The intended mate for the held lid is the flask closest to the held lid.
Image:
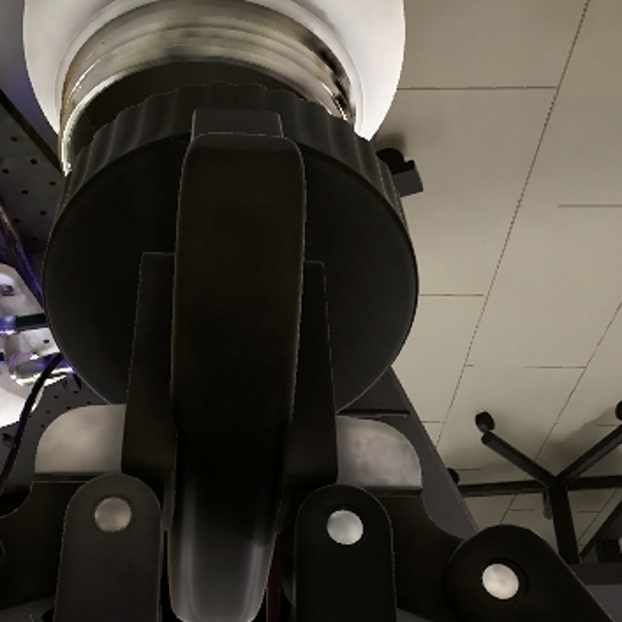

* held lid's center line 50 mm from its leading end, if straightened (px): (218, 472)
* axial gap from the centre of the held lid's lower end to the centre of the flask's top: 19.9 mm

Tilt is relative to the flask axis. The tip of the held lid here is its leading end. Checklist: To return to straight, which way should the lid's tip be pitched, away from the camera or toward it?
The tip should be pitched 19° toward the camera.

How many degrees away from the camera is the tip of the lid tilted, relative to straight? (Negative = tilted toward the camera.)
19°
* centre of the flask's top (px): (204, 170)

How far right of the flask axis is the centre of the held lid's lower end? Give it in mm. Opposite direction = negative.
6.1

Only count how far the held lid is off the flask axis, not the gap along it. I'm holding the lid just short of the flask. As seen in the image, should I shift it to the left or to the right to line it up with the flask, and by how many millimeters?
To the left, 6.1 mm
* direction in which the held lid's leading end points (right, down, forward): [0.03, -0.57, 0.82]
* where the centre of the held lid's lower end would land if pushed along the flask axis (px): (233, 170)
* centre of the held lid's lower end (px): (229, 243)
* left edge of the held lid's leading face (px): (57, 231)
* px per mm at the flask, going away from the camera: 3.3
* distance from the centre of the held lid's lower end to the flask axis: 6.1 mm
